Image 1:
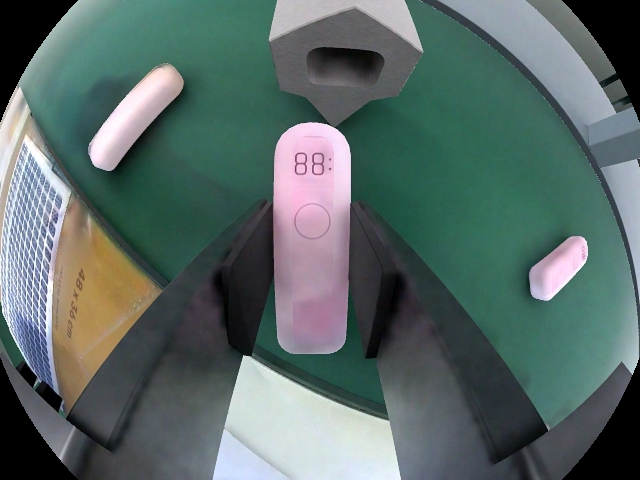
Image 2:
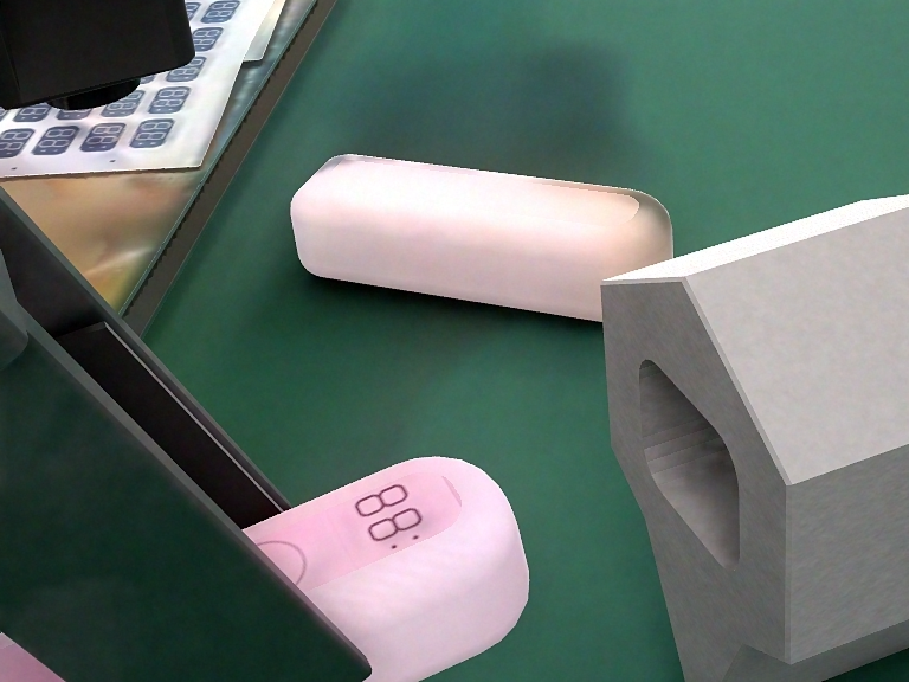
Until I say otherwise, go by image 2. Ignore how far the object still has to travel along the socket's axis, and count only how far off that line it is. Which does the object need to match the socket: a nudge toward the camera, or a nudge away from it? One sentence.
It needs a nudge toward the camera.
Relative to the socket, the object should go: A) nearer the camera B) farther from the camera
A
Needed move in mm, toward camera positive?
17.4 mm
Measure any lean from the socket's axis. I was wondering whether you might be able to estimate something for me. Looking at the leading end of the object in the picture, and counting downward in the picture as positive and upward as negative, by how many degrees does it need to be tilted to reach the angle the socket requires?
+5°
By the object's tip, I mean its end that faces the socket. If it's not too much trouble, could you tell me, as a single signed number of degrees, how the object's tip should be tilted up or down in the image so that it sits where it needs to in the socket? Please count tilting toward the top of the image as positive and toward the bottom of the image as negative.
-5°
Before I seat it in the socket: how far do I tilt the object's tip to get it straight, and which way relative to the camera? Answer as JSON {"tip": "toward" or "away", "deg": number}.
{"tip": "away", "deg": 4}
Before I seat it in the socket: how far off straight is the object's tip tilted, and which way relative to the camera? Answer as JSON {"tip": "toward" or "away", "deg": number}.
{"tip": "toward", "deg": 4}
